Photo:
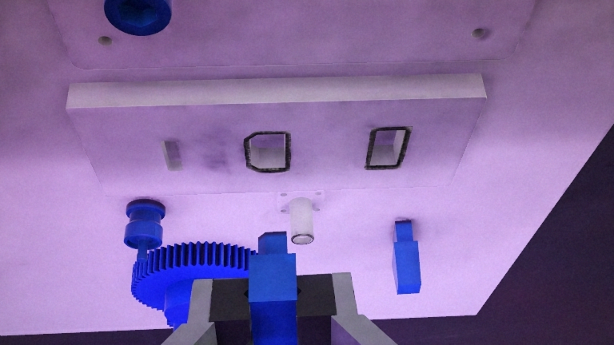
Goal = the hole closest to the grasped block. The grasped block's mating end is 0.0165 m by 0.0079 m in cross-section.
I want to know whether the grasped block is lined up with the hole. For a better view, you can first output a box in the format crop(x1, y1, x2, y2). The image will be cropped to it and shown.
crop(110, 5, 450, 345)
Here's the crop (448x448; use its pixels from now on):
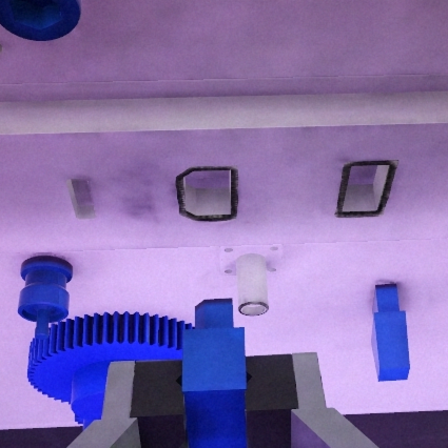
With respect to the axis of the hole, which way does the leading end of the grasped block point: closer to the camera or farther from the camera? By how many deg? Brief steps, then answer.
If it were straight, the grasped block would be seen about 65° from end-on
It's seen about 47° from end-on
Its rear end leans 65 - 47 = 18° closer to the camera, so its leading end points farther from the camera
Answer: farther, 18°
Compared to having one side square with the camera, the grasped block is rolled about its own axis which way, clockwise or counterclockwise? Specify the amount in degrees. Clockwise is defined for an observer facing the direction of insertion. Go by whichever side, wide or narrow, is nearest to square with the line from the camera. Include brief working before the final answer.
Across its leading end, its midline runs from [196, 326] to [233, 324]
Square to the camera, that would run from [196, 325] to [233, 324]
So it's rolled about 1° counterclockwise
Answer: counterclockwise, 1°
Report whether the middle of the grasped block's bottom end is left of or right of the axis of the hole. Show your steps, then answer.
Leading end at [214, 325], hole at [207, 195]
Gap along the axis ≈ 33.0 mm
Pushed straight in, it lands at [210, 195]
Its miss has a component of 3.0 px right
Scale that way ≈ 4.32 px/mm
Offset = 3.0 / 4.32 = 0.7 mm
Answer: right
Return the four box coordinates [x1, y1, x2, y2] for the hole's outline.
[183, 170, 231, 217]
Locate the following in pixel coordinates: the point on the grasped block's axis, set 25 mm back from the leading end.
[216, 421]
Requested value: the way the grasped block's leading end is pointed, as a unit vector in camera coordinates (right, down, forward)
[-0.05, -0.65, 0.76]
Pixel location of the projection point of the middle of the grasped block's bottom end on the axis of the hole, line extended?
[211, 325]
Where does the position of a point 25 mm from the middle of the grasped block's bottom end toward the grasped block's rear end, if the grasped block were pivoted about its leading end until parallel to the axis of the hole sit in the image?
[218, 440]
